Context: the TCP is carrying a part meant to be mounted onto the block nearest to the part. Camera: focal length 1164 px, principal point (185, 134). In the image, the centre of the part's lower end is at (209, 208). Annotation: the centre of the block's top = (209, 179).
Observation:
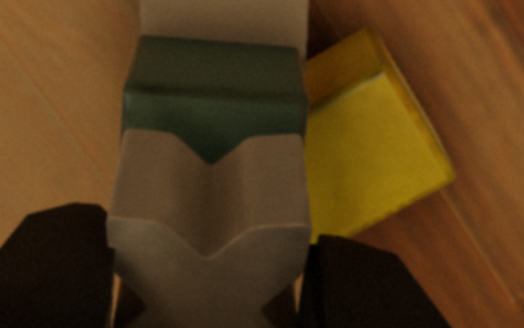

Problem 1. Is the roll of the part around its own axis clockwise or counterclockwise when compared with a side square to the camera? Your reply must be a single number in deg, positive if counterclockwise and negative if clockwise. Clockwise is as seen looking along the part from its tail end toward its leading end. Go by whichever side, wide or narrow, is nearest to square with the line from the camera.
0

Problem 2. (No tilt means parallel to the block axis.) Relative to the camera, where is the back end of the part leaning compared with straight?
Away from the camera

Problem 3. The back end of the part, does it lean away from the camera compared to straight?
Yes

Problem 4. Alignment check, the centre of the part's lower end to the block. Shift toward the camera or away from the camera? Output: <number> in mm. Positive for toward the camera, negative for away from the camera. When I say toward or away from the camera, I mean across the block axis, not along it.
-3.5

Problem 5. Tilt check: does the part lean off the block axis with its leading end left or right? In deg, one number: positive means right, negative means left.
+1

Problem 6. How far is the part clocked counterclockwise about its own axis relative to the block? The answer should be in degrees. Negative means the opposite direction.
+3

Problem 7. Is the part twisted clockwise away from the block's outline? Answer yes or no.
No
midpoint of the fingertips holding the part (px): (206, 285)
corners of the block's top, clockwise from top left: (122, 82), (311, 97), (290, 272), (112, 257)
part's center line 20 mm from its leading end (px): (206, 288)
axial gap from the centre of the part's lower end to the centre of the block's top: 18.7 mm
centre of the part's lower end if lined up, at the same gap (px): (207, 230)
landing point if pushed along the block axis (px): (211, 159)
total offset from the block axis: 3.5 mm
